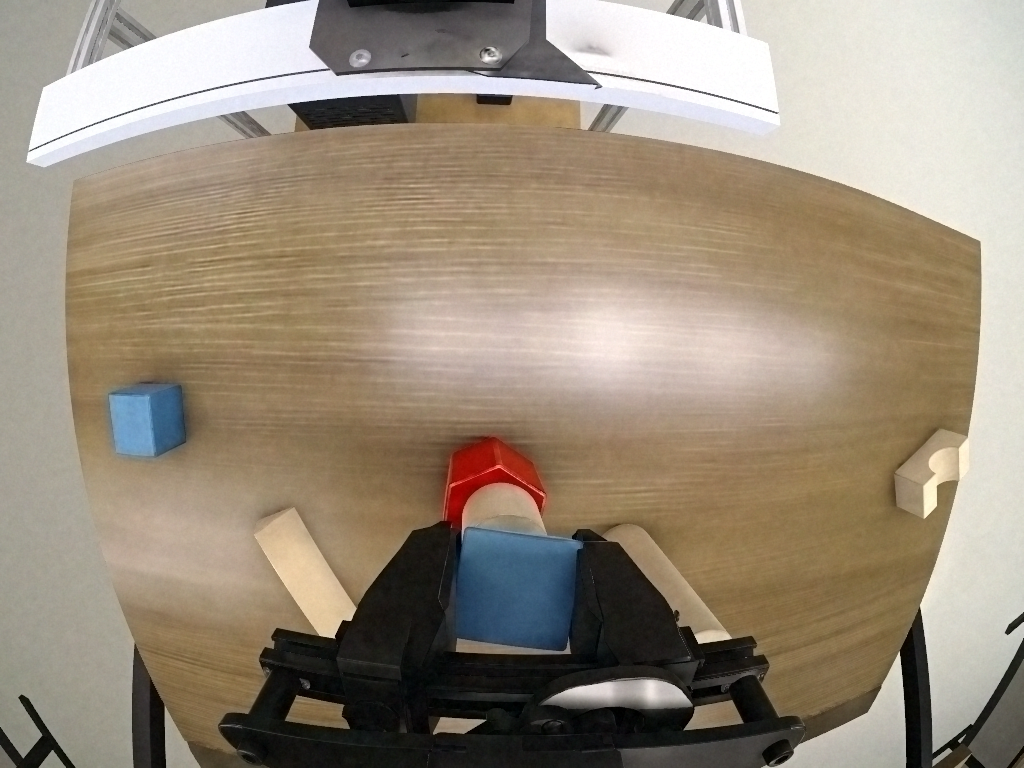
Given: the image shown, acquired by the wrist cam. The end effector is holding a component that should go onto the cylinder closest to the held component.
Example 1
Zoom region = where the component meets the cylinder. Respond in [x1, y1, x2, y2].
[400, 500, 640, 740]
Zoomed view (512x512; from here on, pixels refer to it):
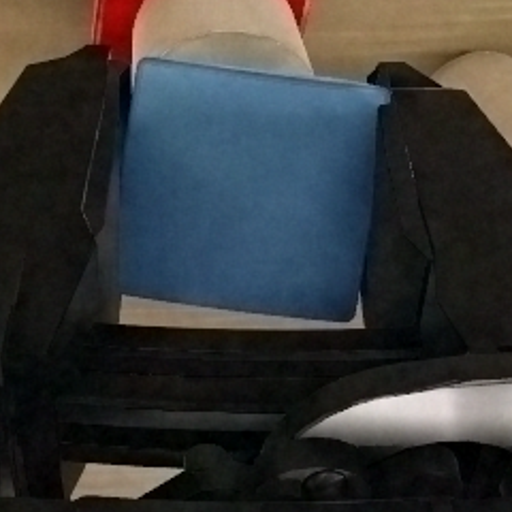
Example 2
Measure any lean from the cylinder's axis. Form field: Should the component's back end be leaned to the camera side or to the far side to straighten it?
The back end should be leaned 26° to the far side.
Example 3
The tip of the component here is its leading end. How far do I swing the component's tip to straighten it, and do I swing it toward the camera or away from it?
26°, toward the camera
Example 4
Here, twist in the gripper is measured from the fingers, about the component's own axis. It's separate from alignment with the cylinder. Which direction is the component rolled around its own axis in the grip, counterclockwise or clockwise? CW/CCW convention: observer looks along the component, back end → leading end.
Clockwise
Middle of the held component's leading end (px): [237, 164]
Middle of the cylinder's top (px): [226, 116]
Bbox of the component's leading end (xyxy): [120, 52, 353, 270]
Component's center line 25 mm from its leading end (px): [243, 190]
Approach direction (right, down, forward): [-0.08, -0.15, 0.99]
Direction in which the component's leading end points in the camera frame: [-0.03, 0.29, 0.96]
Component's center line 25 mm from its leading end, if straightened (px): [254, 274]
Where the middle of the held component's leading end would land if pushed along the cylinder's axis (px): [230, 114]
